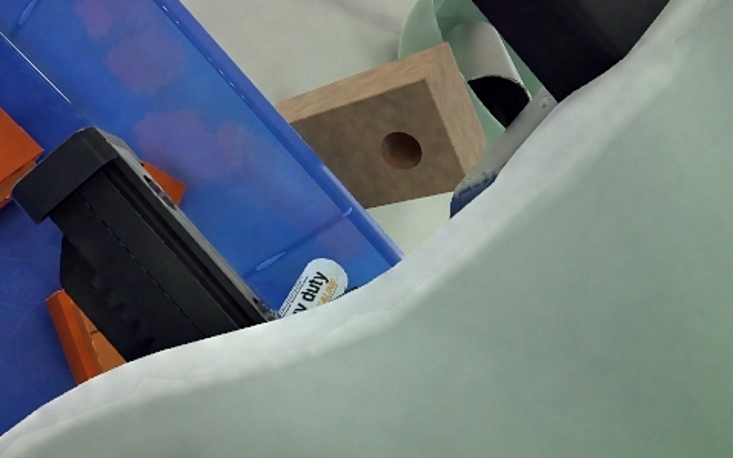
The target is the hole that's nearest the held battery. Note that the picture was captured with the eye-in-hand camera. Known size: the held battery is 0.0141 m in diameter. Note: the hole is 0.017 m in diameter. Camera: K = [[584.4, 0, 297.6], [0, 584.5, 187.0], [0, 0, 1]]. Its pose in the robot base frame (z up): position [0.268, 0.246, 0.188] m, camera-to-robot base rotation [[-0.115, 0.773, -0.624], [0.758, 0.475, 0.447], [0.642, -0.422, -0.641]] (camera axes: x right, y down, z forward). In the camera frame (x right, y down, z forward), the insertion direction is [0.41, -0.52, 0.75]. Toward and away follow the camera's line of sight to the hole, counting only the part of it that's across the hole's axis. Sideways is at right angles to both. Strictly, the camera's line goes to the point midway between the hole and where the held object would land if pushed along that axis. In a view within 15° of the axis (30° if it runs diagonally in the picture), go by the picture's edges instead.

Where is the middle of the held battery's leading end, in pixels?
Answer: [327, 275]
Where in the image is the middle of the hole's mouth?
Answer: [400, 151]
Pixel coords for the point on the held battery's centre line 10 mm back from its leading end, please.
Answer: [316, 295]
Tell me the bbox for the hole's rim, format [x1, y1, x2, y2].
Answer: [380, 131, 422, 169]
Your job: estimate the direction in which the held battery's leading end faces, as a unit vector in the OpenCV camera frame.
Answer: [0.37, -0.47, 0.80]
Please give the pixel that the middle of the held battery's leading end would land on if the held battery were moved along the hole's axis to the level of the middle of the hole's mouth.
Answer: [391, 165]
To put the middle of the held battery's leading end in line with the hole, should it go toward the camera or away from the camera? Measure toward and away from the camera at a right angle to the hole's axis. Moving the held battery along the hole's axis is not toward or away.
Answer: toward
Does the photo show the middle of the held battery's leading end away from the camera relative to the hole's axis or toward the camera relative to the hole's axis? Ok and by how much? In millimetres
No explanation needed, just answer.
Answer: away, 8.3 mm
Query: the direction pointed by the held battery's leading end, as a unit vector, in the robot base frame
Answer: [-0.90, 0.42, -0.08]
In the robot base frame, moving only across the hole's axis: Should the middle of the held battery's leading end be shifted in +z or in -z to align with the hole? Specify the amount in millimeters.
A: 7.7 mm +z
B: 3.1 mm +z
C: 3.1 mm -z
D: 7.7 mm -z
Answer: A
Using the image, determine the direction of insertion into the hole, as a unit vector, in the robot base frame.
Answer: [-0.92, 0.40, 0.00]
